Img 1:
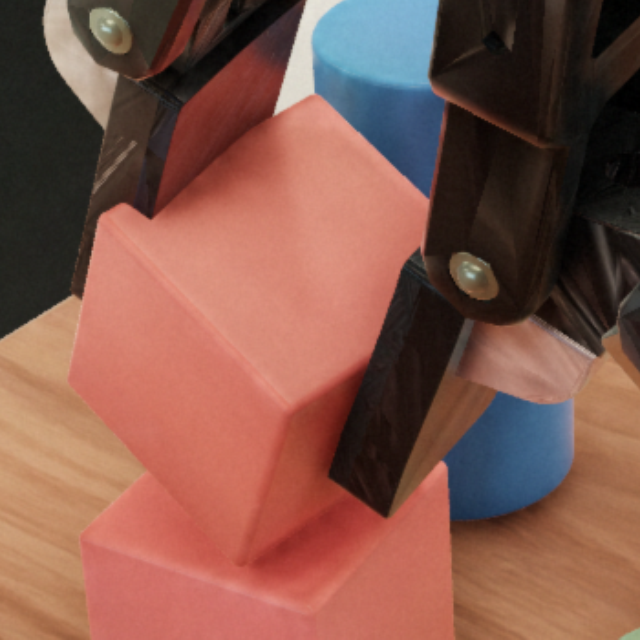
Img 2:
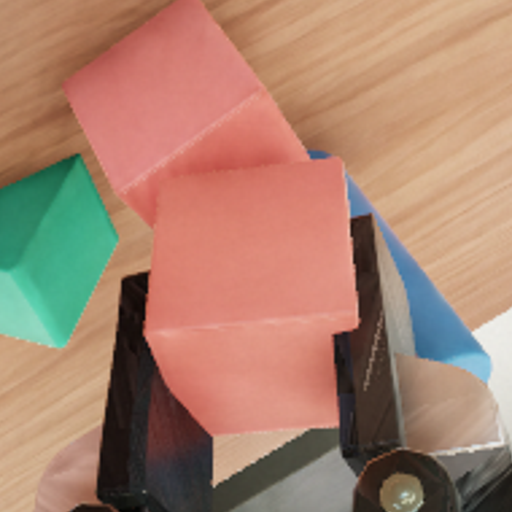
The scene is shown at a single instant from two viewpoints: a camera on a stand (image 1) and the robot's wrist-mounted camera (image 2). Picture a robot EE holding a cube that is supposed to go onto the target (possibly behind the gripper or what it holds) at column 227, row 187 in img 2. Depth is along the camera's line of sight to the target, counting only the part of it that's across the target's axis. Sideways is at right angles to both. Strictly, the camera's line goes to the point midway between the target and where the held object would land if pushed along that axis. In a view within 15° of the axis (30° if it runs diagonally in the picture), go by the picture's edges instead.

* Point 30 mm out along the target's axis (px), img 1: (243, 255)
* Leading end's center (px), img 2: (263, 227)
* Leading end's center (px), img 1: (253, 408)
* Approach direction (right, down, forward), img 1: [0.09, 0.89, 0.46]
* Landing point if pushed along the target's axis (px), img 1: (259, 486)
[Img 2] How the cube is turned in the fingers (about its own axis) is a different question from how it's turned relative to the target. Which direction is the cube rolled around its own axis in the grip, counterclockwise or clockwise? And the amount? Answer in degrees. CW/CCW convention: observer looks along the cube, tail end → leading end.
Clockwise, 12 deg
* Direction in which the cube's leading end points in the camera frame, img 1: [-0.13, 0.65, 0.75]
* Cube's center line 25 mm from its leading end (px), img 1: (296, 265)
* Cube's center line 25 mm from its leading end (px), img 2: (267, 358)
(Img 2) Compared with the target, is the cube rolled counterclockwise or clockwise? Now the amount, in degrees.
Clockwise, 16 deg
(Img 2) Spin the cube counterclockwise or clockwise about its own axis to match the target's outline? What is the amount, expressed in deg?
Counterclockwise, 16 deg
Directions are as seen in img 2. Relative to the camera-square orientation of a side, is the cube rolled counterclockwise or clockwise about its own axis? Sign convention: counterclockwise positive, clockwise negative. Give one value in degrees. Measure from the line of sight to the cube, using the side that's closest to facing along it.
+7
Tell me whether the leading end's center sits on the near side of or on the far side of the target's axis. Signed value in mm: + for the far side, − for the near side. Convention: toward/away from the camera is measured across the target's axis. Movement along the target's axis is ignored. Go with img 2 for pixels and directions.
+1.3
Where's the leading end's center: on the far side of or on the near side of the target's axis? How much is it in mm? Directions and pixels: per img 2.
Far side, 1.3 mm
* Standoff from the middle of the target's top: 10.0 mm
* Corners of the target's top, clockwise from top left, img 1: (72, 533), (222, 393), (452, 459), (311, 613)
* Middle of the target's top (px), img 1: (264, 496)
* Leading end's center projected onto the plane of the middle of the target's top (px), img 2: (237, 186)
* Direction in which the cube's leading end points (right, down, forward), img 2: [0.00, -0.73, 0.69]
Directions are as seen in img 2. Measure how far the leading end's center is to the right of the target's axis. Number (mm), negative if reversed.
+1.5
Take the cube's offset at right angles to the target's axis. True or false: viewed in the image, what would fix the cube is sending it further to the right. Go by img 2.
False
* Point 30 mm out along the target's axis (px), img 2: (312, 320)
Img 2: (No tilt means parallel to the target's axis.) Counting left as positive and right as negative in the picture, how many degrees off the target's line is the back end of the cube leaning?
24°
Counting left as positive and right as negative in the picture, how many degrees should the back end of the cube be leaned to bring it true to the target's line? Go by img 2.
-24°
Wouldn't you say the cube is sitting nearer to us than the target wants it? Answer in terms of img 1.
No
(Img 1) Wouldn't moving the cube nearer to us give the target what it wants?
Yes
